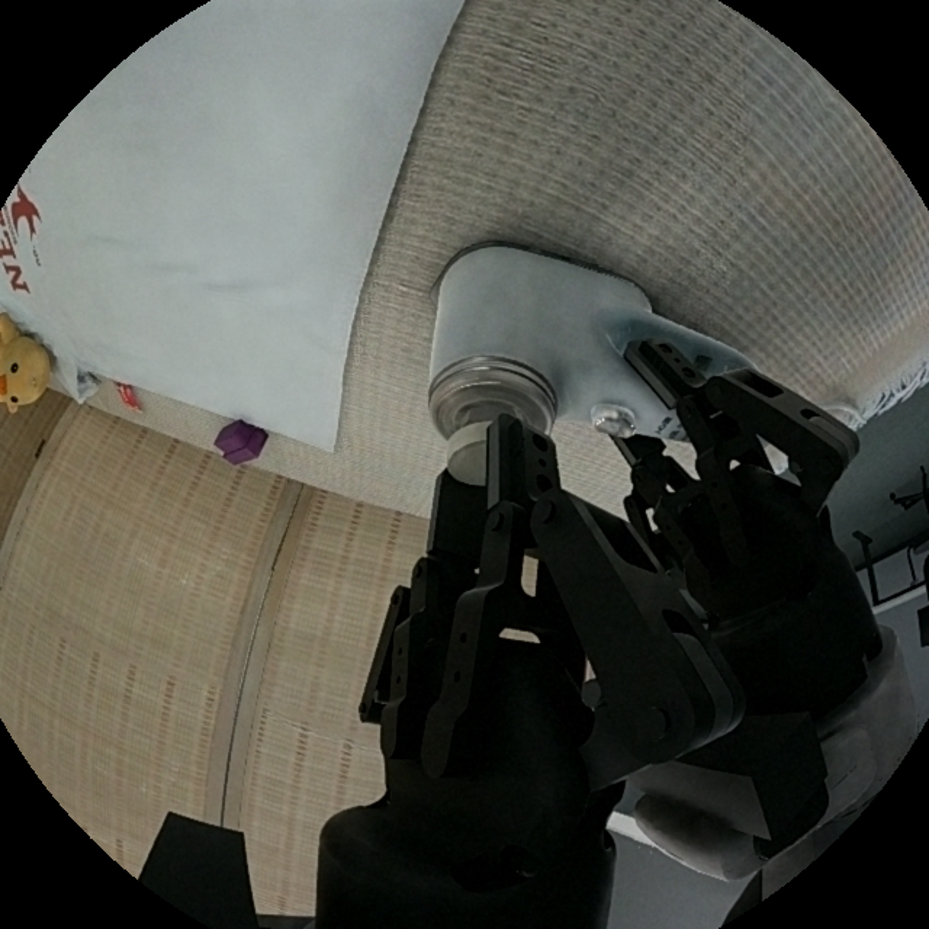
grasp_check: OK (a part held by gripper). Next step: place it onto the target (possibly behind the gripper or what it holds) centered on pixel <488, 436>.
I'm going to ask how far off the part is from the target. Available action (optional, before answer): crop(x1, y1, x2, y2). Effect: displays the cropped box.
crop(420, 370, 570, 520)
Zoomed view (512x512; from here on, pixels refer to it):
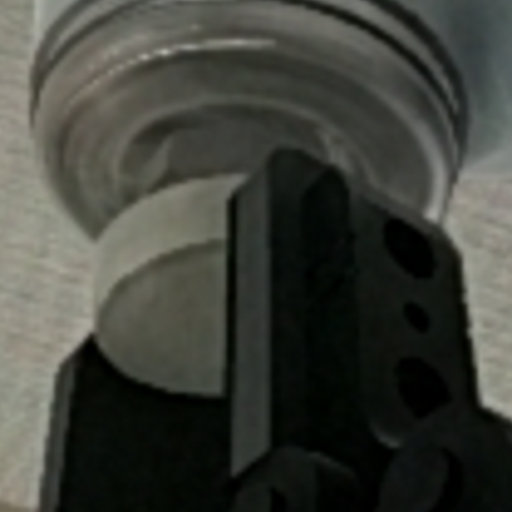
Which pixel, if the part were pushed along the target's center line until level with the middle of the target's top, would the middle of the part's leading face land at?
(230, 212)
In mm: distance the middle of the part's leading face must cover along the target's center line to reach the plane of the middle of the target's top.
7.6 mm
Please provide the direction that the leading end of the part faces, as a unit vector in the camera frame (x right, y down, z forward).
[-0.06, -0.82, 0.57]
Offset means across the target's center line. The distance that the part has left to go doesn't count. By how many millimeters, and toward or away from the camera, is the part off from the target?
2.8 mm toward the camera.
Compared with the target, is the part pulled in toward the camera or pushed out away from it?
Pulled in
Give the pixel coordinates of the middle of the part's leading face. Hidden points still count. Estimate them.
(223, 264)
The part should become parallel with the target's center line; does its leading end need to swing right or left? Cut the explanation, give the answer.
Right
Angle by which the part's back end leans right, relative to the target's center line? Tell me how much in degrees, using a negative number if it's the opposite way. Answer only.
11
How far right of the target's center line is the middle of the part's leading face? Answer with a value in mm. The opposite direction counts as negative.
-0.8
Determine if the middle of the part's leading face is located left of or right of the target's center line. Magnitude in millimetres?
Left, 0.8 mm
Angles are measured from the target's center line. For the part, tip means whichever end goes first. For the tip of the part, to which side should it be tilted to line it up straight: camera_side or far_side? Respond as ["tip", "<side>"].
["tip", "camera_side"]
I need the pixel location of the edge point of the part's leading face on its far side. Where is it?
(215, 340)
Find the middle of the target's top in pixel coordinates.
(235, 227)
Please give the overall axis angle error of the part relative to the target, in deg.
12°
